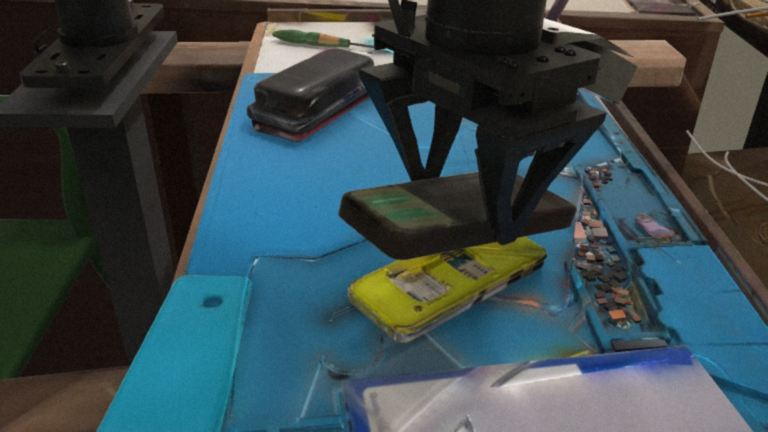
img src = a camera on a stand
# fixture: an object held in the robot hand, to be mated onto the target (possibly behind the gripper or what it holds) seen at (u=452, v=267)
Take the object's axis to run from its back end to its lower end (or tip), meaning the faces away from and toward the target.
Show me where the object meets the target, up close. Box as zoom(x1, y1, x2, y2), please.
zoom(320, 100, 650, 430)
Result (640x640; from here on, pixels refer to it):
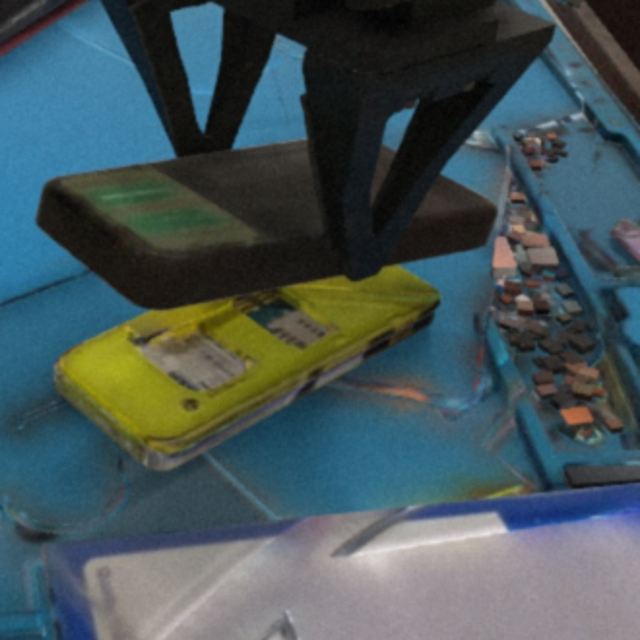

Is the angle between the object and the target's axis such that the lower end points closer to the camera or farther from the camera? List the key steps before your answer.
Lower end at [263, 229]
10 mm back along its center line: [269, 198]
If it were straight, that would be at [265, 200]
The difference has a component of 3.2 px farther from the camera
At about 1.83 px/mm, that's 3.2 / 1.83 = 1.7 mm
Its back end leans asin(1.7 / 10) = 10° that way, so its lower end points closer to the camera
=> closer

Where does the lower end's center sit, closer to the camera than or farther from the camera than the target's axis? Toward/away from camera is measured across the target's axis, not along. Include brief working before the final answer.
Lower end at [263, 229], target at [256, 324]
Gap along the axis ≈ 37.1 mm
Pushed straight on, it lands at [255, 329]
Its miss has a component of 5.2 px closer to the camera
Scale that way ≈ 1.96 px/mm
Offset = 5.2 / 1.96 = 2.7 mm
=> closer

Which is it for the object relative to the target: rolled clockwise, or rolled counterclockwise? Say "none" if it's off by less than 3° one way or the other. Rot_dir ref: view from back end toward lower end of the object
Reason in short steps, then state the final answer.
Across its lower end, its midline runs from [195, 185] to [339, 279]
Matched to the target, that would run from [189, 186] to [345, 277]
So it's rolled about 4° clockwise
=> clockwise

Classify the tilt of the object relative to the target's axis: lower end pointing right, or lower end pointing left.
left

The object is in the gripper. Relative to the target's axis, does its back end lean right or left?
right

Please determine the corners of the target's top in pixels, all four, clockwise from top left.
[50, 356], [327, 221], [449, 294], [167, 453]

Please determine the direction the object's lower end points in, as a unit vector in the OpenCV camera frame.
[-0.16, 0.90, 0.40]

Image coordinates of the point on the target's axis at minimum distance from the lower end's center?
[264, 224]
